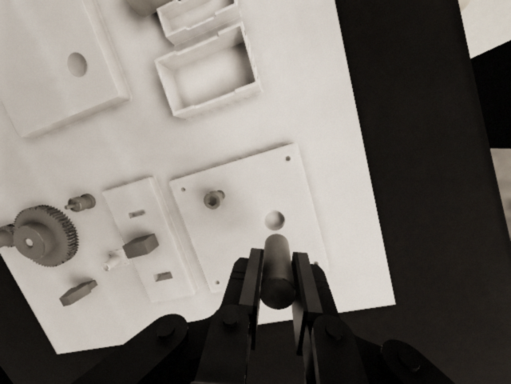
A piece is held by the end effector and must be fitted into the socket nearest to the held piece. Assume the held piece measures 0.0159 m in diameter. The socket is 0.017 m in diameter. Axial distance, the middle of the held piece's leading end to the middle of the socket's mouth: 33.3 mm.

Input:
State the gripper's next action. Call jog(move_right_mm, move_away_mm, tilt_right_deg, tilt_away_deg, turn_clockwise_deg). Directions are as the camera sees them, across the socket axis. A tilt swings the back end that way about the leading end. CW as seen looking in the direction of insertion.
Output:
jog(-3.4, -4.3, -2, 2, 0)
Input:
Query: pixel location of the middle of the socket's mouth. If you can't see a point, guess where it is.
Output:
[274, 220]
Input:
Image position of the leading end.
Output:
[276, 244]
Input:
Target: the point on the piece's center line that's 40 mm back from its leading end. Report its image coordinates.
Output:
[277, 281]
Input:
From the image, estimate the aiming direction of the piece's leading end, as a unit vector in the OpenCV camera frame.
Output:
[0.09, -0.19, 0.98]
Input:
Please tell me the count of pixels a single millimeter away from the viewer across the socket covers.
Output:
1.2
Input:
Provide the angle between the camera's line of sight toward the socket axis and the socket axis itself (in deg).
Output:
21 deg
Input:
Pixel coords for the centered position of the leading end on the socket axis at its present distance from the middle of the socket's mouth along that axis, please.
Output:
[272, 238]
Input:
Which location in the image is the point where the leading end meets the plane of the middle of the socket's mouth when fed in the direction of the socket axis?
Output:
[277, 225]
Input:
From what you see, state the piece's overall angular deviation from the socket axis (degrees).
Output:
3 deg
